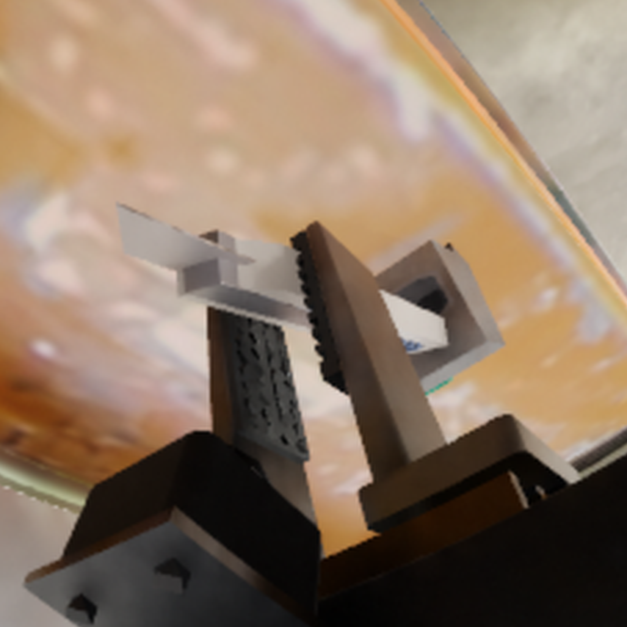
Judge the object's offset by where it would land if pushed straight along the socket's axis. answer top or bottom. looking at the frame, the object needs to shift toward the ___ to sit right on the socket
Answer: top

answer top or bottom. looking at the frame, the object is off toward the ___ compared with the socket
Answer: bottom

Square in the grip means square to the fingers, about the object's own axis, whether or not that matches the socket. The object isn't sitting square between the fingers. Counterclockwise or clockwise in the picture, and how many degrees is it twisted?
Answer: Clockwise, 18°

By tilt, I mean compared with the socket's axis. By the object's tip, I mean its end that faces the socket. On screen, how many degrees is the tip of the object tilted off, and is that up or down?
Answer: 3°, down

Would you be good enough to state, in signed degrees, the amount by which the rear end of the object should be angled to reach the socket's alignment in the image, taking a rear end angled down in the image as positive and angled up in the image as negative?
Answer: +3°

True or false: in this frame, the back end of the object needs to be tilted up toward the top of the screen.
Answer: False

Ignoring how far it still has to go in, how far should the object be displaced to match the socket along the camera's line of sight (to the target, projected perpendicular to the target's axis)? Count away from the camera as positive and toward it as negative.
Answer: +5.0 mm

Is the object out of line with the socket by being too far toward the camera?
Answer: Yes
